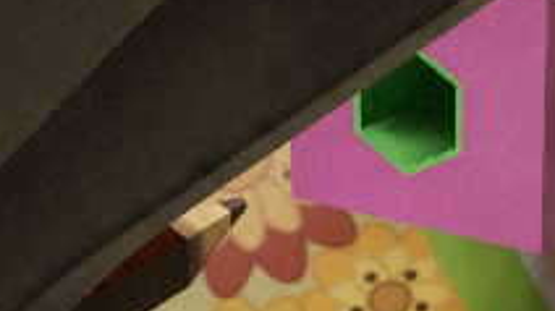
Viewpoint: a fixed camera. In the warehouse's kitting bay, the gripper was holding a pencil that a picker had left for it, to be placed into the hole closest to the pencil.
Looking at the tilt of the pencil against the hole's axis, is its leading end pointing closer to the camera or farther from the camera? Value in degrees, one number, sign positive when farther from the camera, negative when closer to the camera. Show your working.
If it were straight, the pencil would be seen about 44° from end-on
It's seen about 34° from end-on
Its rear end leans 44 - 34 = 10° closer to the camera, so its leading end points farther from the camera
Final answer: 10

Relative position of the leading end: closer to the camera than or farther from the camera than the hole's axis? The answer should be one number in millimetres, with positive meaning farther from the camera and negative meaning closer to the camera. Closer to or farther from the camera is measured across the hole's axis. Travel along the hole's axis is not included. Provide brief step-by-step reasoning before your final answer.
Leading end at (244, 202), hole at (407, 108)
Gap along the axis ≈ 20.8 mm
Pushed straight in, it lands at (390, 142)
Its miss has a component of 28.7 px farther from the camera
Scale that way ≈ 8.58 px/mm
Offset = 28.7 / 8.58 = 3.3 mm
Final answer: 3.3

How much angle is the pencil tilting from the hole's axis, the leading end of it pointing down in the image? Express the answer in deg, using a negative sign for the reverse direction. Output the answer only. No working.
-4

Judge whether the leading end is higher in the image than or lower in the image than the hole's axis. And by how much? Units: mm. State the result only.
2.3 mm lower
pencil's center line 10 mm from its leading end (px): (181, 238)
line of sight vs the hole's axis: 38°
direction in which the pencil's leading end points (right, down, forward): [0.34, -0.33, 0.88]
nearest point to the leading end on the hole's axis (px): (261, 164)
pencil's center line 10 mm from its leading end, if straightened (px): (161, 235)
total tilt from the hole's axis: 11°
